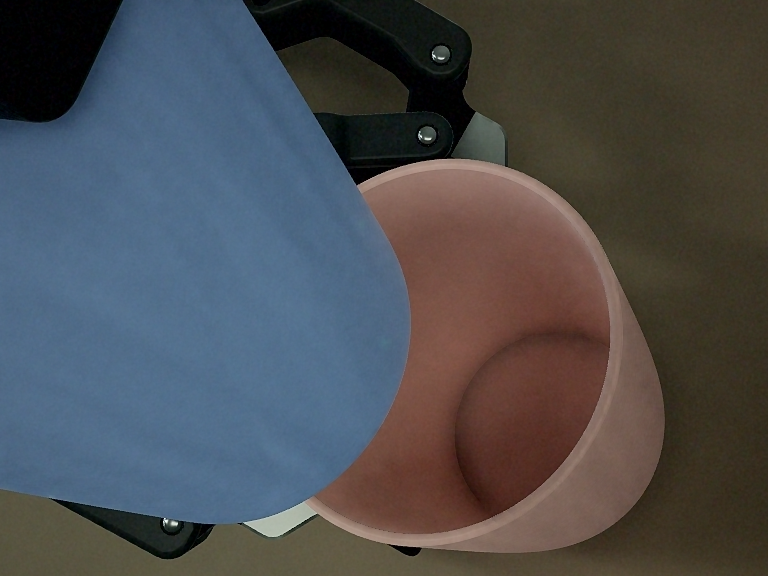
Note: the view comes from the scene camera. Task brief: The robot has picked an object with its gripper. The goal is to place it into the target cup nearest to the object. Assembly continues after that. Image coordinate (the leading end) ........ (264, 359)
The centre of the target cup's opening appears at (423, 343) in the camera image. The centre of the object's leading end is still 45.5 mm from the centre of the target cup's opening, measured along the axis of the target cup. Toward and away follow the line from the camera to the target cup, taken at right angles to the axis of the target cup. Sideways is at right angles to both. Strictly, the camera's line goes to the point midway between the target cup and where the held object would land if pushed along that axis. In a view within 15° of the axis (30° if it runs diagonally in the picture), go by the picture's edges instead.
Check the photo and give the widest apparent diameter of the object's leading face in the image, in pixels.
335 px

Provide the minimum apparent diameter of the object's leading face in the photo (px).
256 px

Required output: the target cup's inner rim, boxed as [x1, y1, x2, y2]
[258, 169, 609, 533]

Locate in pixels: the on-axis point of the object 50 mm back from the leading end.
(62, 220)

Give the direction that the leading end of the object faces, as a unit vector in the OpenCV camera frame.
[0.45, 0.42, 0.79]

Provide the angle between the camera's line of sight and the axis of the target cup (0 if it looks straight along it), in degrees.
26°

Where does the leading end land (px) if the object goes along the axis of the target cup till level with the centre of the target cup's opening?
(375, 414)

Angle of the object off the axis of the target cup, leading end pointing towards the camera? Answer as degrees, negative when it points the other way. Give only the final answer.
7

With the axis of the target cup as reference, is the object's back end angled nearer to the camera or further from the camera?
further

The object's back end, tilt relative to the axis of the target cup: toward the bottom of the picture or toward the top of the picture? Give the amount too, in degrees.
up, 5°

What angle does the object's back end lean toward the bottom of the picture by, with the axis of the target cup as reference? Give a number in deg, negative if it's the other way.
-5

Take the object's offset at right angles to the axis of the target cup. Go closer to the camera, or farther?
Closer.

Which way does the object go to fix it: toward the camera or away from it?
Toward the camera, 1.4 mm.

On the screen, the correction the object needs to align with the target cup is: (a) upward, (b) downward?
(a) upward

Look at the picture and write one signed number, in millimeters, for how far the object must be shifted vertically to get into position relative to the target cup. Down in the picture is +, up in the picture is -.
-16.9 mm

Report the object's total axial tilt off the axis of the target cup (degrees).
9°
